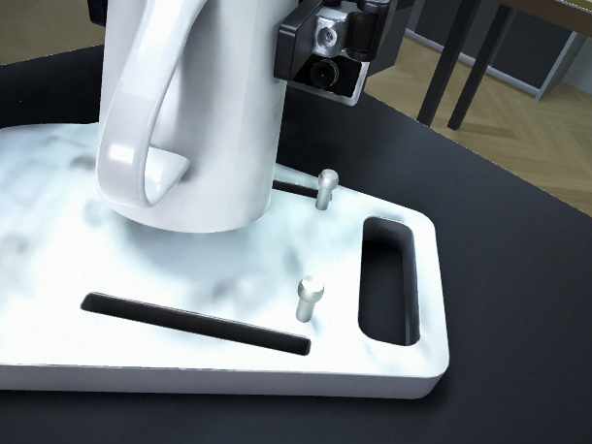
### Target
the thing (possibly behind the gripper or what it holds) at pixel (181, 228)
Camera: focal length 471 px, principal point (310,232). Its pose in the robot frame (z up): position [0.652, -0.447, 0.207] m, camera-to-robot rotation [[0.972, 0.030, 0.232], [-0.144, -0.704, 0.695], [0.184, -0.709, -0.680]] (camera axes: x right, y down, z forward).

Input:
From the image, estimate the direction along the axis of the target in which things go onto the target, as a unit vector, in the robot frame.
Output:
[0.00, 0.00, -1.00]
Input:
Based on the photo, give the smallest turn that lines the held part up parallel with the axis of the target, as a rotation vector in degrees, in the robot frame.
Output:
[12, -5, 0]
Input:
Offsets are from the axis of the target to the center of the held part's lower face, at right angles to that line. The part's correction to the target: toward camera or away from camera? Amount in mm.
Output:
Toward camera, 7.9 mm.
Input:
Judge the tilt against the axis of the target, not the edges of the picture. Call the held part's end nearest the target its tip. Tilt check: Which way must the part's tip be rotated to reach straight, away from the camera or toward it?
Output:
The tip must be rotated 12° away from the camera.
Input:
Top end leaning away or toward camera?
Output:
away
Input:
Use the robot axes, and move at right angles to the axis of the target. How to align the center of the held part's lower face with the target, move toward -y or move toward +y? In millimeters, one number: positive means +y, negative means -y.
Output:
-8.0
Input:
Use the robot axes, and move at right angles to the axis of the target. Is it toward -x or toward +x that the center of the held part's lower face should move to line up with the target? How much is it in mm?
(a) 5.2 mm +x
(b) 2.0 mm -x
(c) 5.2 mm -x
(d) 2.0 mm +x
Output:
b
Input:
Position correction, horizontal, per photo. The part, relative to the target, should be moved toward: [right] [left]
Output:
Left
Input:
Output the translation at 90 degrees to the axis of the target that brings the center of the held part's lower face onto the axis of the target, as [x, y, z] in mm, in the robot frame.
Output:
[-2.0, -8.0, 0.0]
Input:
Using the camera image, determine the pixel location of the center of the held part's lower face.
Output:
(186,188)
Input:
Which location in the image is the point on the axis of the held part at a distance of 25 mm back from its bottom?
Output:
(191,141)
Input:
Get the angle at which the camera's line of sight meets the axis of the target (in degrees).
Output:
46
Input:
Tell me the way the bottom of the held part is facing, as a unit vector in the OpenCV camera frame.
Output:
[-0.23, 0.84, 0.50]
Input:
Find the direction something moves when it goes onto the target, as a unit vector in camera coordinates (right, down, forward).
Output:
[-0.18, 0.71, 0.68]
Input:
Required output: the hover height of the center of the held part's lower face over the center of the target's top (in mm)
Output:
20.5
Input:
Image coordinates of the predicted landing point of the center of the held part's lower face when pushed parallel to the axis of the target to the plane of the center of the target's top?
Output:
(186,218)
